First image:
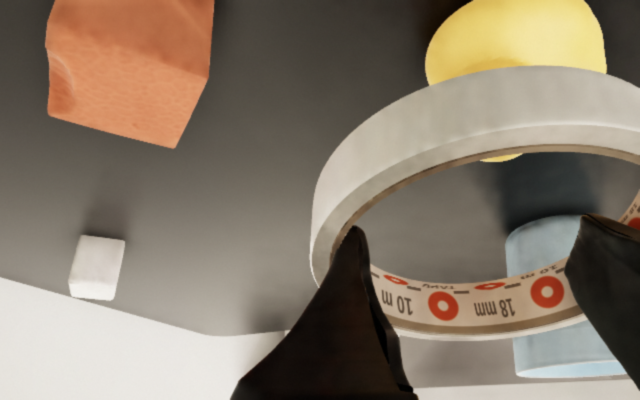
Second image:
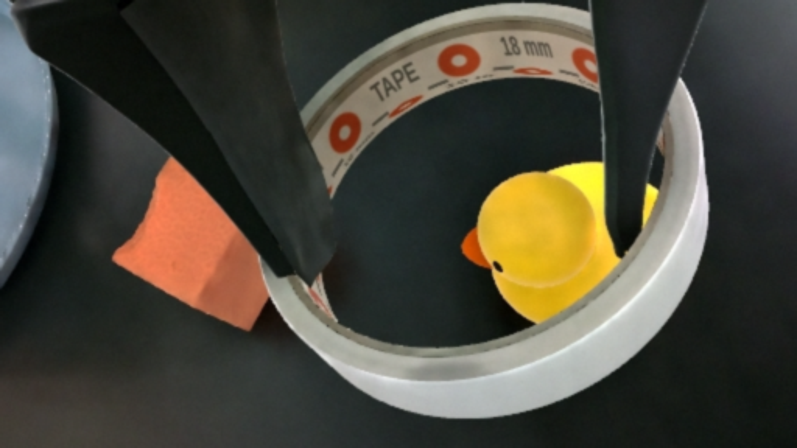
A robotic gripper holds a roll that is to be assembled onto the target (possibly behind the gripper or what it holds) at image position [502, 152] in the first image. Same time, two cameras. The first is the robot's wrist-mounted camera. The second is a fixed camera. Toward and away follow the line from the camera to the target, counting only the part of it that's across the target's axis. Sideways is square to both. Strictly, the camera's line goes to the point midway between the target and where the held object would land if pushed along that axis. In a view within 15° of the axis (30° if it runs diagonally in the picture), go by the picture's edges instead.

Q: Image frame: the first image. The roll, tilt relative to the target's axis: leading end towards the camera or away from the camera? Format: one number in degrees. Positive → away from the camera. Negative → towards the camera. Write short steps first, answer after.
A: Leading end at [478, 209]
10 mm back along its center line: [487, 240]
If it were straight, that would be at [486, 244]
The difference has a component of 3.1 px towards the camera
At about 1.39 px/mm, that's 3.1 / 1.39 = 2.2 mm
Its tail end leans asin(2.2 / 10) = 13° that way, so its leading end points away from the camera
=> 13
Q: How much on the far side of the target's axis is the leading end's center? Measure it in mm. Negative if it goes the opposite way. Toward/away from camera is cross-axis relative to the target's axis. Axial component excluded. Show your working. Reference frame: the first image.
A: The first image: leading end at [478, 209], target at [502, 152]
The second image: leading end at [482, 215], target at [527, 211]
Let g be the gap along the axis, d the offset away from the first image's camera, and s the offset to the right in the first image
s ≈ -8.9 mm
In the first image it looks 13.4 mm out along the axis: 0.86 g + 0.51 d + 0.02 s = 13.4
In the second image it looks 3.5 mm out along the axis: 0.39 g - 0.92 d + 0.04 s = 3.5
Solving: g = 14.6 mm, d = 2.0 mm
=> 2.0
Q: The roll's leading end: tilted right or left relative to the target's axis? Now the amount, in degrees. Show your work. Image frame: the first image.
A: Leading end at [478, 209]
10 mm back along its center line: [487, 240]
If it were straight, that would be at [486, 244]
The difference has a component of 2.2 px right
At about 4.16 px/mm, that's 2.2 / 4.16 = 0.5 mm
Its tail end leans asin(0.5 / 10) = 3° that way, so its leading end points left
=> left, 3 degrees
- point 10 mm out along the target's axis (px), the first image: [510, 184]
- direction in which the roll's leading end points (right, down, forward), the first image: [0.03, -0.76, 0.65]
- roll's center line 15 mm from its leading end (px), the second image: [461, 174]
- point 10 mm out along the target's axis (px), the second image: [518, 195]
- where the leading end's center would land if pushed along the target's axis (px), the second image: [496, 237]
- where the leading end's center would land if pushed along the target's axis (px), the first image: [469, 163]
